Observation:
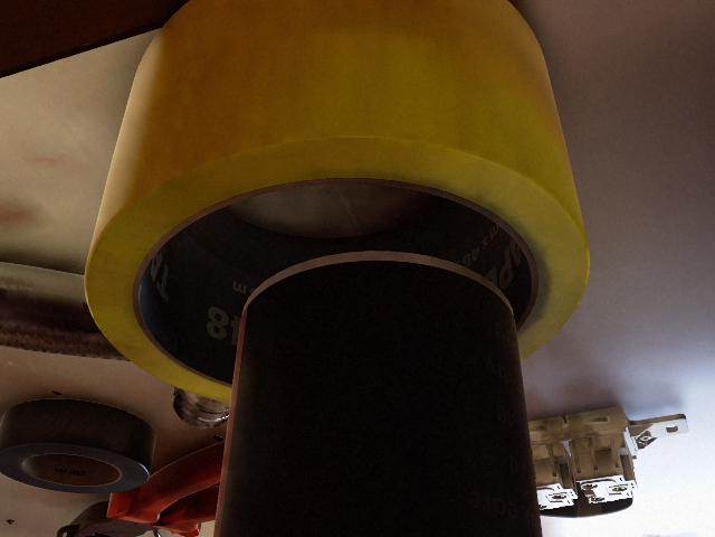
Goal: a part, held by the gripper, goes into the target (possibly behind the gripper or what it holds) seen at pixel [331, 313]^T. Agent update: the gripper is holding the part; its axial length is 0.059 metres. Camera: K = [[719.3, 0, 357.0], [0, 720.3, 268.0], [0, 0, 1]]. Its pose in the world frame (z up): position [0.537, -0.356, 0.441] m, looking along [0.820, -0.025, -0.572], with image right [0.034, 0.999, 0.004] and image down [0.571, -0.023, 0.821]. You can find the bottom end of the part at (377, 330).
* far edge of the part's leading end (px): (374, 389)
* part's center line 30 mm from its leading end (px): (377, 487)
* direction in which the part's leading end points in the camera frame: [0.02, -0.82, 0.57]
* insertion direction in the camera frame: [0.00, -0.82, 0.57]
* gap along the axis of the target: 7.4 mm
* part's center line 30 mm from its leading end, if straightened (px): (380, 487)
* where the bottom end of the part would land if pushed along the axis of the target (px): (376, 297)

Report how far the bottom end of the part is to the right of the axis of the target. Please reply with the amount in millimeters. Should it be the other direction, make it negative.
9.0

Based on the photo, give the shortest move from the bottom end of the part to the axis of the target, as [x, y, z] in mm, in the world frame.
[5.5, -9.2, 0.0]

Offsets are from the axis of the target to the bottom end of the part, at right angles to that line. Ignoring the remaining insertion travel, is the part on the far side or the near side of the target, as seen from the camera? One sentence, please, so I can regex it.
It is on the near side.

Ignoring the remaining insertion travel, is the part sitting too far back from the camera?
No.

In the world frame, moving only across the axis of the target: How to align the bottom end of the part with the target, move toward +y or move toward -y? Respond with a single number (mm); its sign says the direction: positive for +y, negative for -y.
-9.2

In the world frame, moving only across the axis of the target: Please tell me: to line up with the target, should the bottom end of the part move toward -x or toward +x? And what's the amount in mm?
+x, 5.5 mm

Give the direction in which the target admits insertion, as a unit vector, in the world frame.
[0.00, 0.00, -1.00]

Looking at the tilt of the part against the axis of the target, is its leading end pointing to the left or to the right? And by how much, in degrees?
right, 1°

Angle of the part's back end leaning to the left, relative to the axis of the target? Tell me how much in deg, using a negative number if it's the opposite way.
1
